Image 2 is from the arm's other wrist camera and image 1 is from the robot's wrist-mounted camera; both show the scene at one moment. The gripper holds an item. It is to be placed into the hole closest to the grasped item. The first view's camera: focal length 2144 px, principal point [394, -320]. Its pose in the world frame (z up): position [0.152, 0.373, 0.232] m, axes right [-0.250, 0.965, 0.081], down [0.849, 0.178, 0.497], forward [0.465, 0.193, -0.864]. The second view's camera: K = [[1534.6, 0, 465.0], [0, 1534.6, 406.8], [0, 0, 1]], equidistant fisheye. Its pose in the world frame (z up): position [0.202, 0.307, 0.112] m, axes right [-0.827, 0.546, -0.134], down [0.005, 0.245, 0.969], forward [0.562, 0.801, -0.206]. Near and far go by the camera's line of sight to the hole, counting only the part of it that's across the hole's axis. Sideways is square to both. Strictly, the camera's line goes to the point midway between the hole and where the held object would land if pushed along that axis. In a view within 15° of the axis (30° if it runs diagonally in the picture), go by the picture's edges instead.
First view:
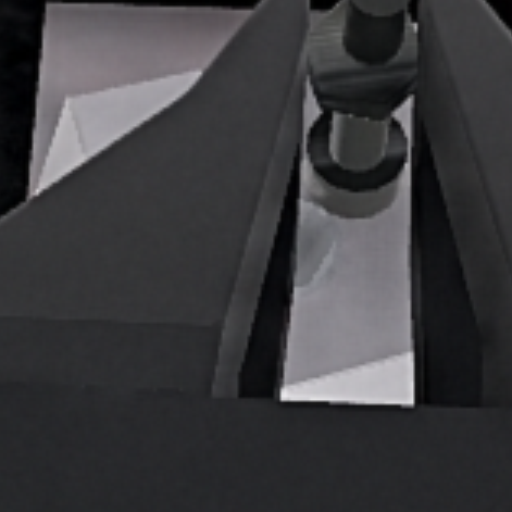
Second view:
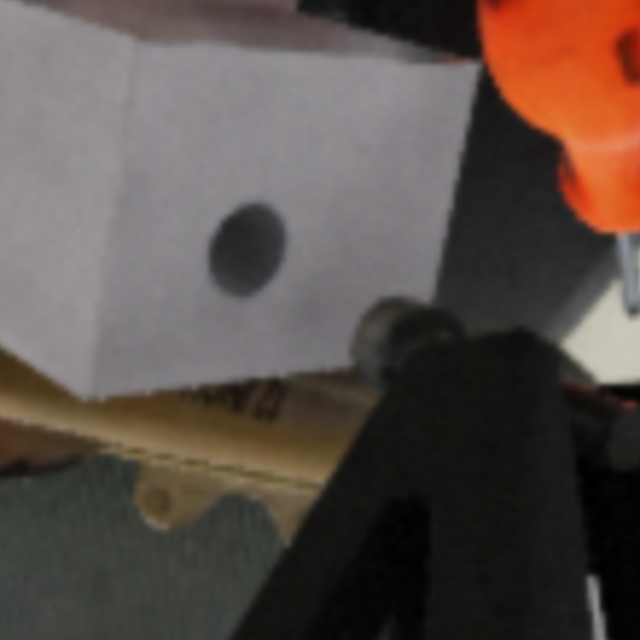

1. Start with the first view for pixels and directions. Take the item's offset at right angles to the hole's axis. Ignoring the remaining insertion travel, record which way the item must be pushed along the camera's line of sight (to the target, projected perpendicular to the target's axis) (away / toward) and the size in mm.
Away, 1.4 mm
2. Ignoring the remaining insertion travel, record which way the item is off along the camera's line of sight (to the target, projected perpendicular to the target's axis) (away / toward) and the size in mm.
Toward, 1.4 mm
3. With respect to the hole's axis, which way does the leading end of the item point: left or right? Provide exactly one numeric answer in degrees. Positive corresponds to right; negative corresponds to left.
10.7
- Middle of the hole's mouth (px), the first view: [287, 240]
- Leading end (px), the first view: [353, 177]
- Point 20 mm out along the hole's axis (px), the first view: [333, 157]
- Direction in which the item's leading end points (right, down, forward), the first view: [-0.08, 0.66, 0.75]
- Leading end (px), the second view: [388, 342]
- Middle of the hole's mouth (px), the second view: [248, 250]
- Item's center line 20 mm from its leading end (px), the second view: [526, 396]
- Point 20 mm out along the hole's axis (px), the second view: [380, 311]
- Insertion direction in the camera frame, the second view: [-0.72, -0.36, 0.60]
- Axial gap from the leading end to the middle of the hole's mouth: 21.1 mm
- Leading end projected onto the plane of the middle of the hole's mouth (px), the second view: [249, 276]
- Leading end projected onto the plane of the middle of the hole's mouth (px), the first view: [302, 264]
